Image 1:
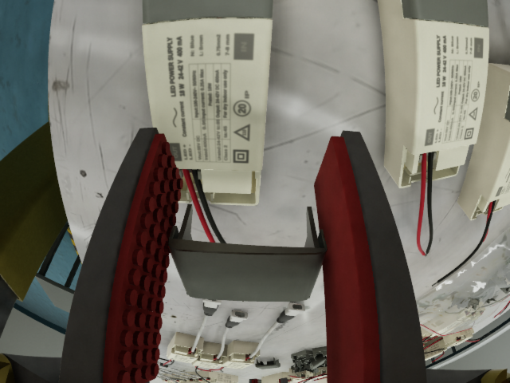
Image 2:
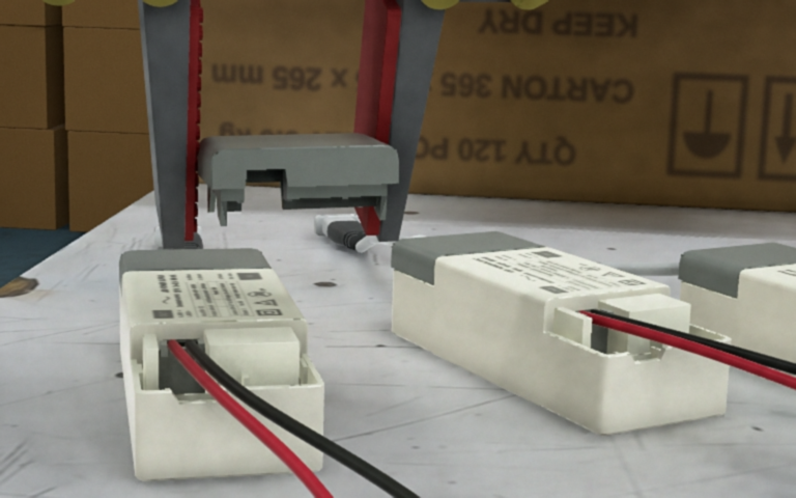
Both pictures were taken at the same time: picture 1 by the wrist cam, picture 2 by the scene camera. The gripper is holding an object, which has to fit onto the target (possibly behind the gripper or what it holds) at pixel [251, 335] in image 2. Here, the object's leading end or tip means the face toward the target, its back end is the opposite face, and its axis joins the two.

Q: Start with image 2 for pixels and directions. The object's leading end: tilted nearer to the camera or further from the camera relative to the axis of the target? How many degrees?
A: 0.8° nearer
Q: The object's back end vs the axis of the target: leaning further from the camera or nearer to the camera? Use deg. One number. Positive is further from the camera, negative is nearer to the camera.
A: 0.8
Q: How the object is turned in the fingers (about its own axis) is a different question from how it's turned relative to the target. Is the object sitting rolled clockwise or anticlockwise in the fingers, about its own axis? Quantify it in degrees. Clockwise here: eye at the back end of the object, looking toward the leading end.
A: 0.5° anticlockwise
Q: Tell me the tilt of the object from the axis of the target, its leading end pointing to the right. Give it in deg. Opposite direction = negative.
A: 1.2
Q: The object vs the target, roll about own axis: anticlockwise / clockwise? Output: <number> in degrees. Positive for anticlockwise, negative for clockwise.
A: 1.2
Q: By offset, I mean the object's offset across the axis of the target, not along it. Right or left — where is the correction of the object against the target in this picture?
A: Left
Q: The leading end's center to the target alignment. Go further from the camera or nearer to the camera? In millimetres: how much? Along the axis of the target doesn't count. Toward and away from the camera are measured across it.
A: 1 mm nearer
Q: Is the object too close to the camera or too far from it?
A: Too far
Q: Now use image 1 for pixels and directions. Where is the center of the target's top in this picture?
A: (226, 181)
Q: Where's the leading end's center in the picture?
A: (249, 231)
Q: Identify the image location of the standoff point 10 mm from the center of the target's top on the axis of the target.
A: (224, 197)
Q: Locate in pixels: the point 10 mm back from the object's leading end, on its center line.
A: (248, 257)
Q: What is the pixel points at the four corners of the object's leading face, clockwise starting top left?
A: (187, 203), (311, 206), (300, 253), (198, 251)
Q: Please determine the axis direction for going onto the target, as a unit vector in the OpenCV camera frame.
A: [0.00, -0.63, 0.78]
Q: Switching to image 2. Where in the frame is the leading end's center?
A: (295, 217)
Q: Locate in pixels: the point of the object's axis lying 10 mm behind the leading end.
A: (294, 172)
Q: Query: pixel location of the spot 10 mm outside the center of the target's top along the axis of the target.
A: (252, 291)
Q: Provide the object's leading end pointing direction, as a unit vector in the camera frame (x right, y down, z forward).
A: [-0.01, 0.98, 0.19]
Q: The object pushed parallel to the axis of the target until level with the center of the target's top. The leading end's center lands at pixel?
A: (293, 333)
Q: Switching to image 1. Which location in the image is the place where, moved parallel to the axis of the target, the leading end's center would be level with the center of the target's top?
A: (250, 181)
